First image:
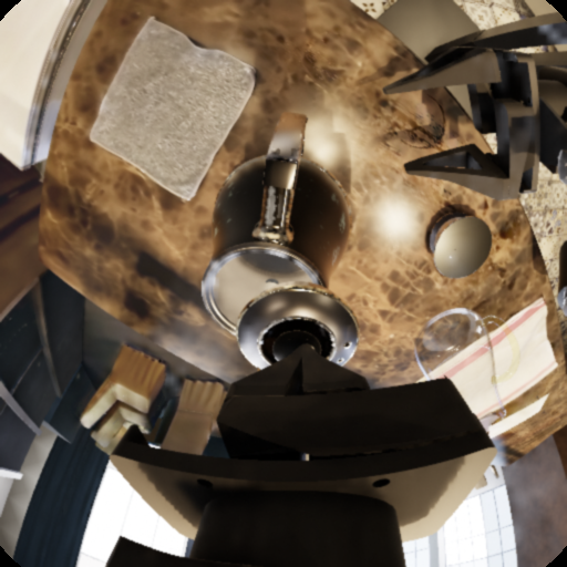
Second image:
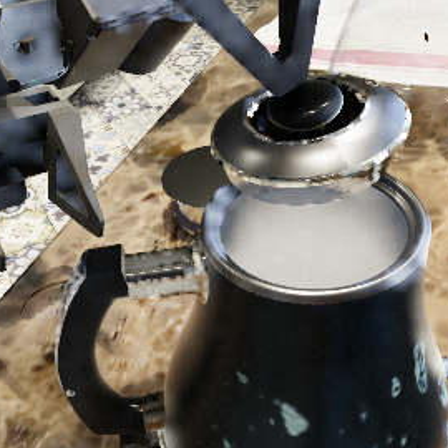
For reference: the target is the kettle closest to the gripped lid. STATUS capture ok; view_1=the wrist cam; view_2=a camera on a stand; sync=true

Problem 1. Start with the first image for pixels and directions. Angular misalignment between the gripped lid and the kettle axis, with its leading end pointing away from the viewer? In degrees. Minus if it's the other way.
6

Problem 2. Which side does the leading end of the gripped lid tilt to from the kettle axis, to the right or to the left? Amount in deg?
0°

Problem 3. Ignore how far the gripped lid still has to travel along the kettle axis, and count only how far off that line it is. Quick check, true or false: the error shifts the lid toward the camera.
False

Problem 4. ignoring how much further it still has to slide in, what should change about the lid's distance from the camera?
make it closer
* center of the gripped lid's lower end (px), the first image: (298, 325)
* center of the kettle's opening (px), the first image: (262, 303)
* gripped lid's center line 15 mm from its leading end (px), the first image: (297, 340)
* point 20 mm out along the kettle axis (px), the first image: (258, 323)
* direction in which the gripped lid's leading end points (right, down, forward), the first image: [0.07, -0.50, 0.86]
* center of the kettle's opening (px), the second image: (311, 217)
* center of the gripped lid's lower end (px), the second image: (307, 154)
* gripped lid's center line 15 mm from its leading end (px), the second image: (305, 123)
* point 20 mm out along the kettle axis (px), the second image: (313, 176)
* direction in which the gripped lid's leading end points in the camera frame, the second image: [0.24, 0.68, 0.69]
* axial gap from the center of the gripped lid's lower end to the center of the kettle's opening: 12.9 mm
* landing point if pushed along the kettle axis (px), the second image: (306, 180)
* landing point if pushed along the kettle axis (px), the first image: (298, 312)

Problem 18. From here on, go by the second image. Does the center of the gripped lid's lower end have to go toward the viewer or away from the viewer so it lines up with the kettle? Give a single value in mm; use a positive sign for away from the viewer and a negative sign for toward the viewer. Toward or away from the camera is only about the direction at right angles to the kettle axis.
-26.3

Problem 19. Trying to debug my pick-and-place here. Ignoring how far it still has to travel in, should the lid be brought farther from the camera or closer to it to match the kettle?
Closer
